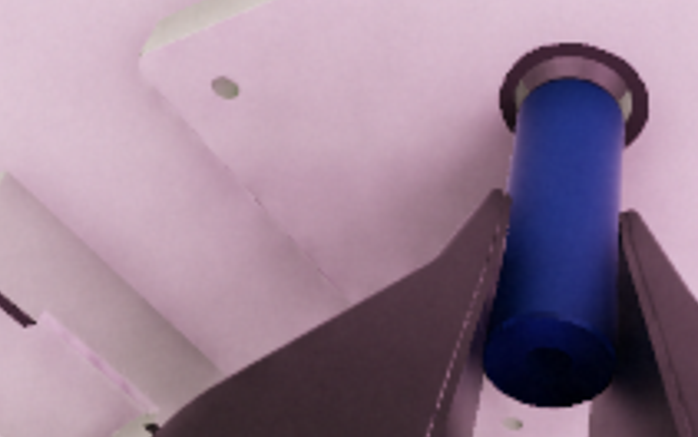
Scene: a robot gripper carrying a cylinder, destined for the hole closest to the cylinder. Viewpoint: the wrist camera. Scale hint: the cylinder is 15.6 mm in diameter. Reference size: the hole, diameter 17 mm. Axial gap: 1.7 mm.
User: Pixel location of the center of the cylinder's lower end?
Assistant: (570, 120)
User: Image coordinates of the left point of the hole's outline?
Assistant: (514, 98)
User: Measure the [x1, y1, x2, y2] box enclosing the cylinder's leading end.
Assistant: [517, 75, 624, 163]
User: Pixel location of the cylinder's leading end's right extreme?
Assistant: (624, 125)
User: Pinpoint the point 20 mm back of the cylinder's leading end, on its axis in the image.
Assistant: (562, 206)
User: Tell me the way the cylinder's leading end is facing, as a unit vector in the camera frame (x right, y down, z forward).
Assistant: [0.06, -0.62, 0.78]
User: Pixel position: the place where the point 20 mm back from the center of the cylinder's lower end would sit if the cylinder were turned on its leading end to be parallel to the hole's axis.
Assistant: (561, 217)
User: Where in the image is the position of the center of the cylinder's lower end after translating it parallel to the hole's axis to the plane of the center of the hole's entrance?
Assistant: (571, 113)
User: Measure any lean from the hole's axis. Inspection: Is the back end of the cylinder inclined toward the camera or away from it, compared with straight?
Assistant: The back end is inclined 6° toward the camera.
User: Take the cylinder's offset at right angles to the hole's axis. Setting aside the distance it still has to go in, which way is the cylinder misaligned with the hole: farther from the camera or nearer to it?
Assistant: Farther
